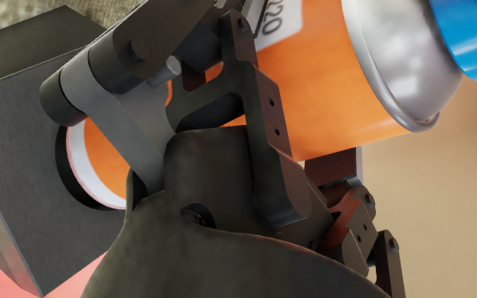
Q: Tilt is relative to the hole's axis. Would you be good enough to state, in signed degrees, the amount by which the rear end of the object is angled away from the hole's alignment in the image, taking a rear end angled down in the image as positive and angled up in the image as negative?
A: -13°
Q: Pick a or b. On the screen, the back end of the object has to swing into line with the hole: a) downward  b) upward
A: a
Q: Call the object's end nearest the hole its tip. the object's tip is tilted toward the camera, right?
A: yes
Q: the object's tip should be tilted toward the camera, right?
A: no
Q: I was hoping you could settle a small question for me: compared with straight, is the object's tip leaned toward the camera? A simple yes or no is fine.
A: Yes
